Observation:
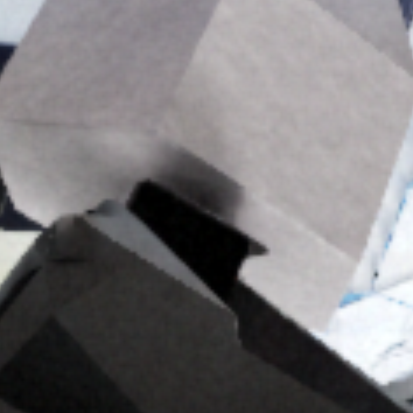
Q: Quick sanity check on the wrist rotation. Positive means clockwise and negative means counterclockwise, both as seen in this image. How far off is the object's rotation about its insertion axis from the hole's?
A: -8°
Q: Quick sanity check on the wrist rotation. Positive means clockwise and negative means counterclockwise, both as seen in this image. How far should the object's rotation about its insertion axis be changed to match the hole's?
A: 8°
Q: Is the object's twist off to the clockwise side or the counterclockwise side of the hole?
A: counterclockwise
